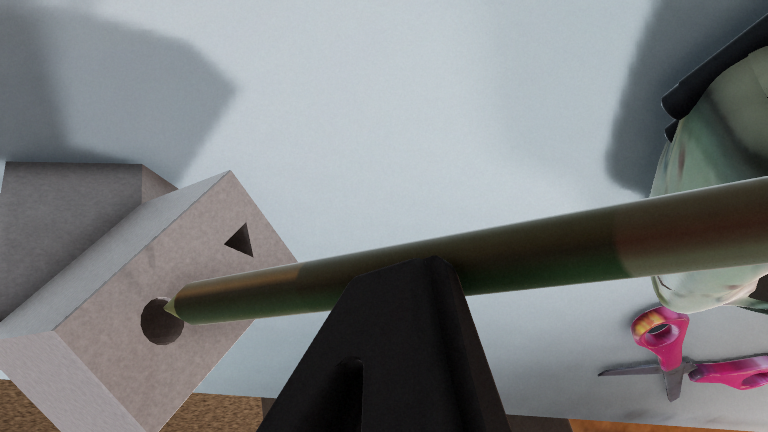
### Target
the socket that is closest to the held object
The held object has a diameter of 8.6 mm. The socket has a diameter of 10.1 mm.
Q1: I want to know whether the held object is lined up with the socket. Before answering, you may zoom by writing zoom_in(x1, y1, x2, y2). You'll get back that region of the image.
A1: zoom_in(90, 220, 260, 390)
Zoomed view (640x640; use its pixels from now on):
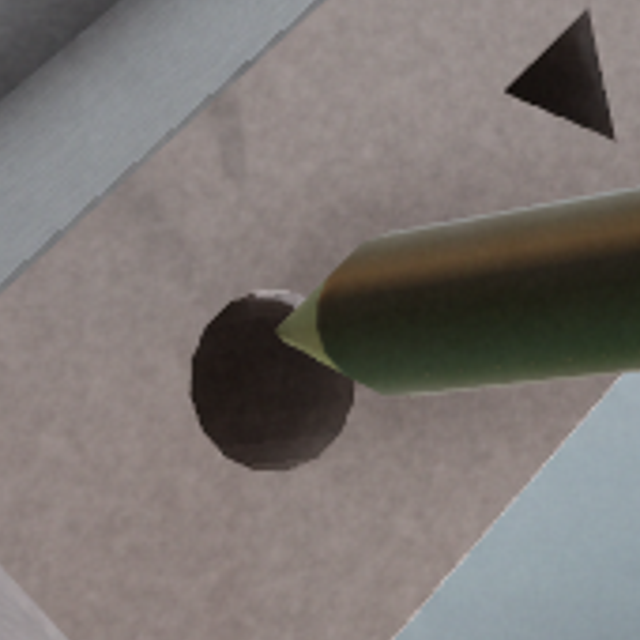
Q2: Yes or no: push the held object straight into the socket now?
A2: No. Move the held object 2.6 mm toward the bottom of the picture. Then push it straight in.
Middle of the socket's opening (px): (274, 380)
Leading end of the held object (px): (283, 331)
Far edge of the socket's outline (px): (355, 366)
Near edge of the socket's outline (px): (189, 394)
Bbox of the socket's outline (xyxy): [190, 290, 354, 471]
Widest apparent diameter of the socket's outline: 183 px
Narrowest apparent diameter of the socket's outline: 164 px
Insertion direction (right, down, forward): [-0.71, 0.17, 0.68]
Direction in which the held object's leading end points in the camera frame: [-0.72, 0.16, 0.68]
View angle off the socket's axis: 28.8°
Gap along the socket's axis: 2.5 mm
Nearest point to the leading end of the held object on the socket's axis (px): (297, 376)
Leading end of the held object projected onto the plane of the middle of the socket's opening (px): (260, 335)
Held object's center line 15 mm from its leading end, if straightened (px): (428, 306)
